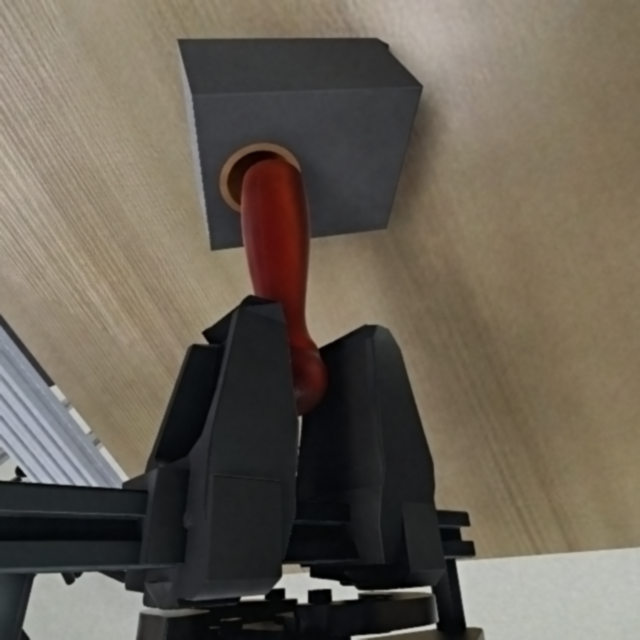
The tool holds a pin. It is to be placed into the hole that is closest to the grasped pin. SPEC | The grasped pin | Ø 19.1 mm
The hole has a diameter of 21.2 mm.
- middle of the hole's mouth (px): (261, 182)
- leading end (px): (273, 182)
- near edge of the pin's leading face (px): (263, 158)
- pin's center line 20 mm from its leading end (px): (276, 233)
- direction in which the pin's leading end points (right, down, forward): [-0.10, -0.85, 0.52]
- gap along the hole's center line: 7.1 mm
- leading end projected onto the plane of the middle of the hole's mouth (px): (268, 169)
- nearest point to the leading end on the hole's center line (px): (266, 195)
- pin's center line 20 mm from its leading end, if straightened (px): (290, 224)
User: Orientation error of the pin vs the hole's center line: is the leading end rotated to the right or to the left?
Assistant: right
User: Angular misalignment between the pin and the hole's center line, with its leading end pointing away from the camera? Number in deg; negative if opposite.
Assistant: -4.6
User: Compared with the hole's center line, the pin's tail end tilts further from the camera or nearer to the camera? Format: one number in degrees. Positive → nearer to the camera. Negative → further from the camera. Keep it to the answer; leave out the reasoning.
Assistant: -4.6
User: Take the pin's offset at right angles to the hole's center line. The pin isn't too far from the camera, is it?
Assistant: No, it isn't.
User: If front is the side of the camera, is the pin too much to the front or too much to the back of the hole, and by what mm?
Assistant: Too much to the front, 3.3 mm.
